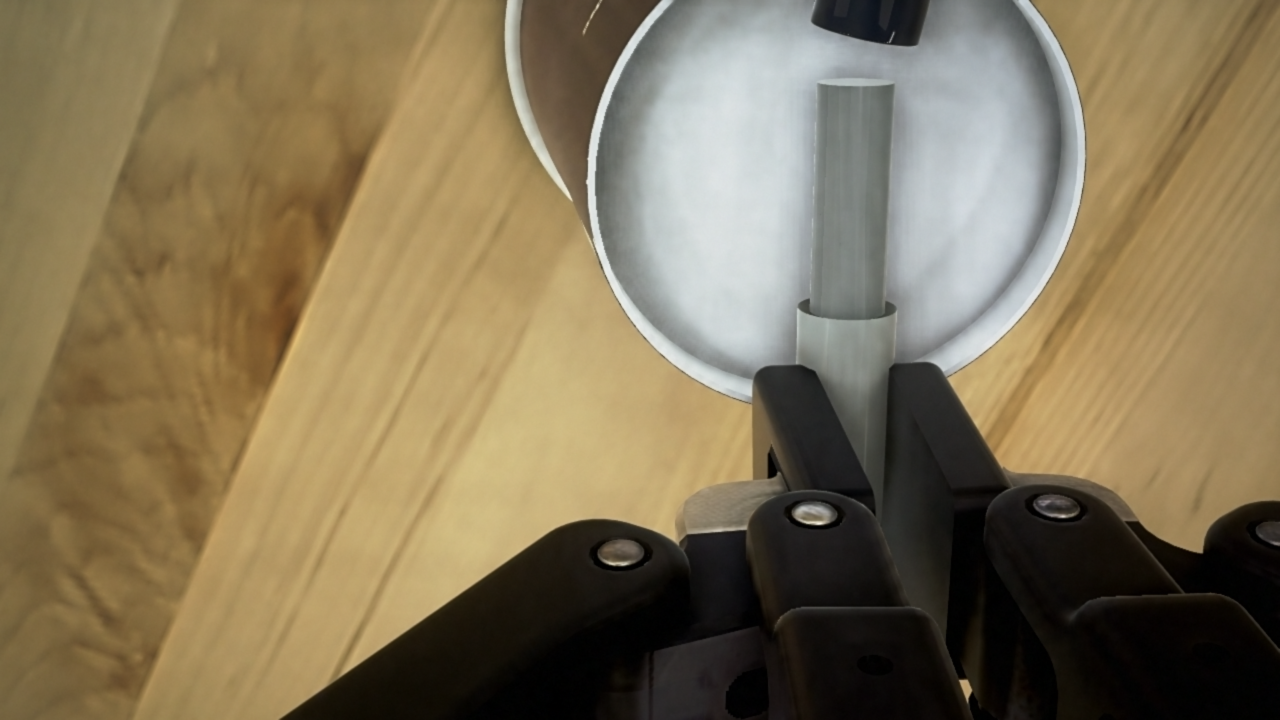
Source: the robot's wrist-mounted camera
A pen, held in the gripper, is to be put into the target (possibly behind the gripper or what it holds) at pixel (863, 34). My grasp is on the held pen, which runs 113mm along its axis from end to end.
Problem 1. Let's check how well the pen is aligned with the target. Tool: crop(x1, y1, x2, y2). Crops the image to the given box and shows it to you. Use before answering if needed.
crop(660, 0, 1070, 410)
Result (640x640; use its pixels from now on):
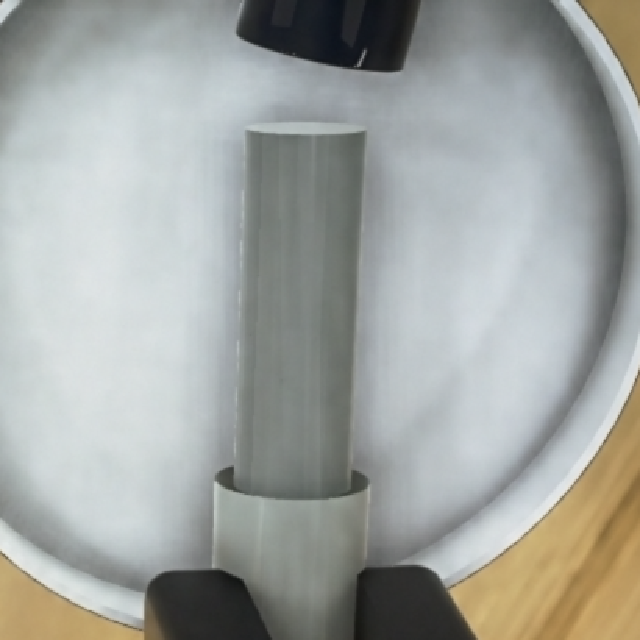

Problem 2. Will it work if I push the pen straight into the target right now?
No. Swing the pen's rear end 12 deg left, pivoting on its leading end. Move the pen 2 mm toward the camera. Then slide it straight in.
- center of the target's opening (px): (318, 53)
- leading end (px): (305, 128)
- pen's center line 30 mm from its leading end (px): (290, 521)
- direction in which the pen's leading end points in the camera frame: [-0.01, -0.96, -0.29]

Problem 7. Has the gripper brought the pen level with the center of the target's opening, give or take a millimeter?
no
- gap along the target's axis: 6 mm
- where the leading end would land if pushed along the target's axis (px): (324, 52)
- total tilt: 12 deg
